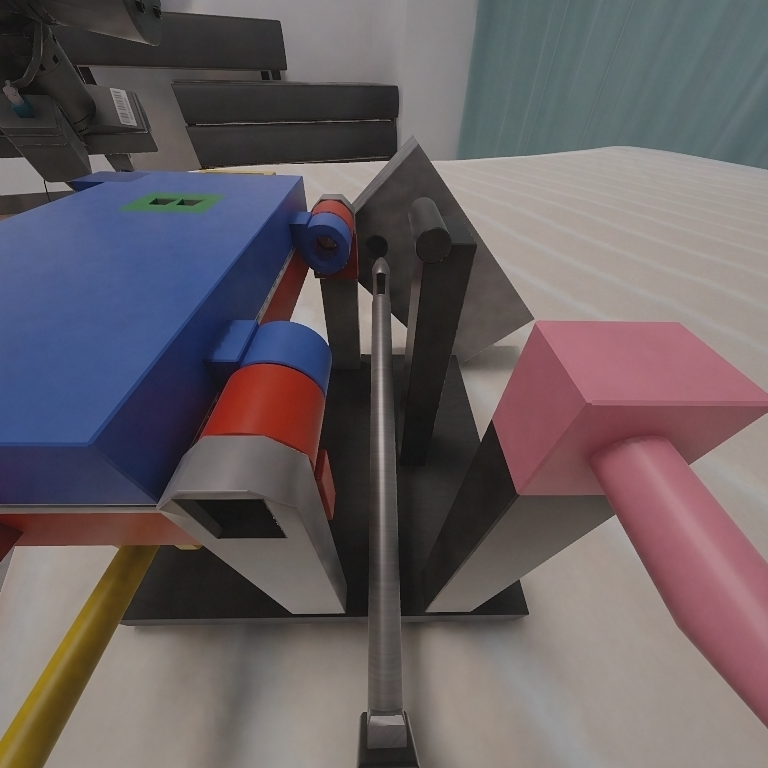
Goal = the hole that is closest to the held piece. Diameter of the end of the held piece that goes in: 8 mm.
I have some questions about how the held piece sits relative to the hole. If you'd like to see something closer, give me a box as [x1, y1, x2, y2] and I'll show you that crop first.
[350, 200, 450, 300]
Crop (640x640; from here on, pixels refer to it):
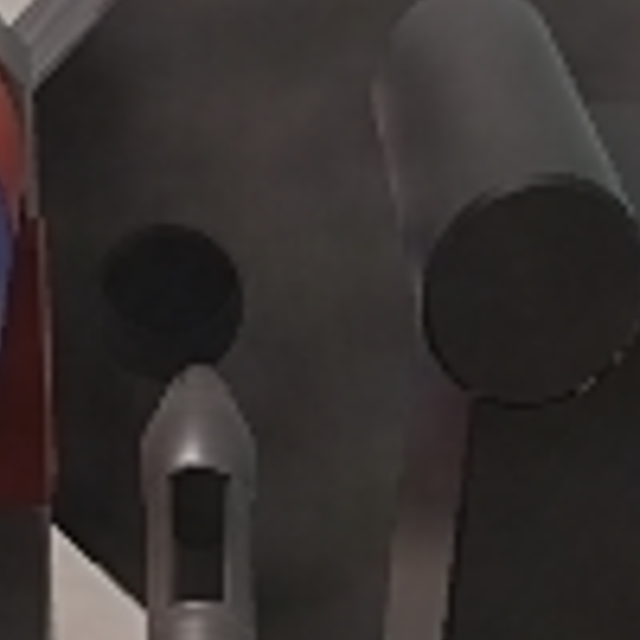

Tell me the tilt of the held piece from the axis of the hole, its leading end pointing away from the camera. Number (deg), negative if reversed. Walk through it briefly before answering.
If it were straight, the held piece would be seen about 23° from end-on
It's seen about 38° from end-on
Its back end leans 38 - 23 = 15° farther from the camera, so its leading end points closer to the camera
Answer: -15

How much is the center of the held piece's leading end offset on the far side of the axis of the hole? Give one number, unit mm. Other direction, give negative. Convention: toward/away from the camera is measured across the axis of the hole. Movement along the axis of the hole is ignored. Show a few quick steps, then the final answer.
Leading end at [197, 385], hole at [167, 305]
Gap along the axis ≈ 16.4 mm
Pushed straight in, it lands at [196, 298]
Its miss has a component of 6.9 px closer to the camera
Scale that way ≈ 12.94 px/mm
Offset = 6.9 / 12.94 = 0.5 mm
Answer: -0.5
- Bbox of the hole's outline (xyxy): [90, 223, 244, 381]
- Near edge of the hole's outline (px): [166, 223]
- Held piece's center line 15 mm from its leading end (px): [198, 528]
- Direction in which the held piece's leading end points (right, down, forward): [-0.01, -0.87, 0.49]
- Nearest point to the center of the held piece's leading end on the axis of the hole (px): [165, 392]
